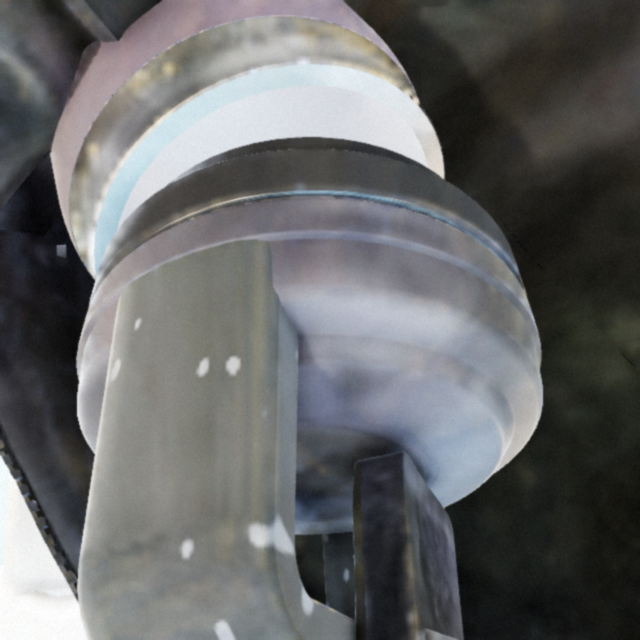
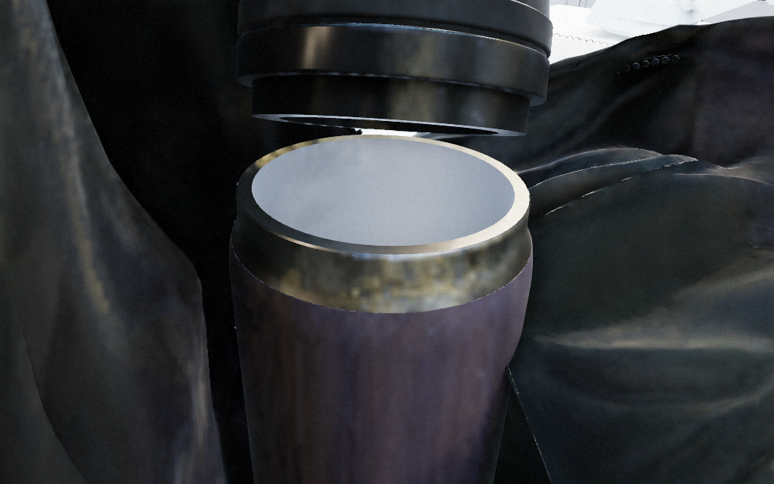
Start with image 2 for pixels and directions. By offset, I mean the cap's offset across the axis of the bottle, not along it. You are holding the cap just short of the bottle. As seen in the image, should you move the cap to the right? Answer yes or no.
No
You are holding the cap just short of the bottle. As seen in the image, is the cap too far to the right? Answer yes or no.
Yes
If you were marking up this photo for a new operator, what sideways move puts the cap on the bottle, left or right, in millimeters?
Left, 0.7 mm
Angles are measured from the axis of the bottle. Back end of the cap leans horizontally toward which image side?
Right
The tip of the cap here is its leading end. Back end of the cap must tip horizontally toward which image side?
Left
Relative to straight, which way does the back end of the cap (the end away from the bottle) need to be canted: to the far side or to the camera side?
Camera side
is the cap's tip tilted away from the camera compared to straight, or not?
no
